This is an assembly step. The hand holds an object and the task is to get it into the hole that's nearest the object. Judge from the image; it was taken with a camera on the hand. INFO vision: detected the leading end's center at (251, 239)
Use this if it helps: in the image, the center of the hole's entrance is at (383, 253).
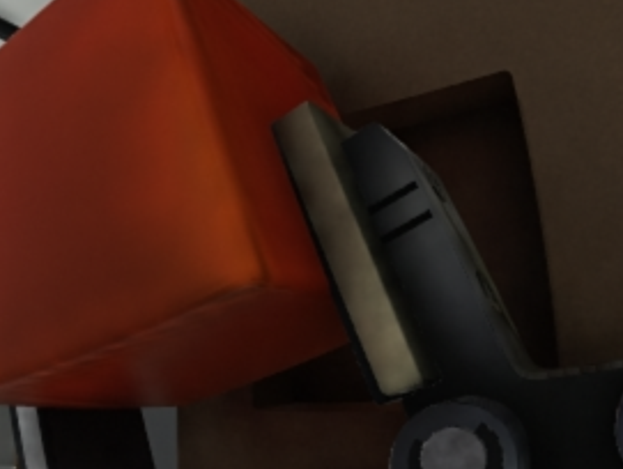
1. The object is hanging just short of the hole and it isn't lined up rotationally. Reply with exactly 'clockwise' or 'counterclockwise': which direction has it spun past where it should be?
counterclockwise
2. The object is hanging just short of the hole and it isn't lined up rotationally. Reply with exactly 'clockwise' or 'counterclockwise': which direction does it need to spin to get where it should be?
clockwise
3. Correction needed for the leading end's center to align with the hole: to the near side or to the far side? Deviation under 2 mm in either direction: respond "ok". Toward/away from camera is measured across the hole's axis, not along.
near side
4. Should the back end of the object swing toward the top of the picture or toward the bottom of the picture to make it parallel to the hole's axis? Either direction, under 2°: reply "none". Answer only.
none
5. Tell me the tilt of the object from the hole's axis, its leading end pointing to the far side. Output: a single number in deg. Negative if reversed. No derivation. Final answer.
-1
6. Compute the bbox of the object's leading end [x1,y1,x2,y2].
[130, 64, 427, 407]
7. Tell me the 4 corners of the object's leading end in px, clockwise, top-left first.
(130, 184), (316, 64), (427, 306), (183, 407)
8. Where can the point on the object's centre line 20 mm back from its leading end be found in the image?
(180, 217)
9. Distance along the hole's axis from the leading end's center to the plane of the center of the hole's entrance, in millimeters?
3 mm
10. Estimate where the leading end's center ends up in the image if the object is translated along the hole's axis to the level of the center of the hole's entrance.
(261, 241)
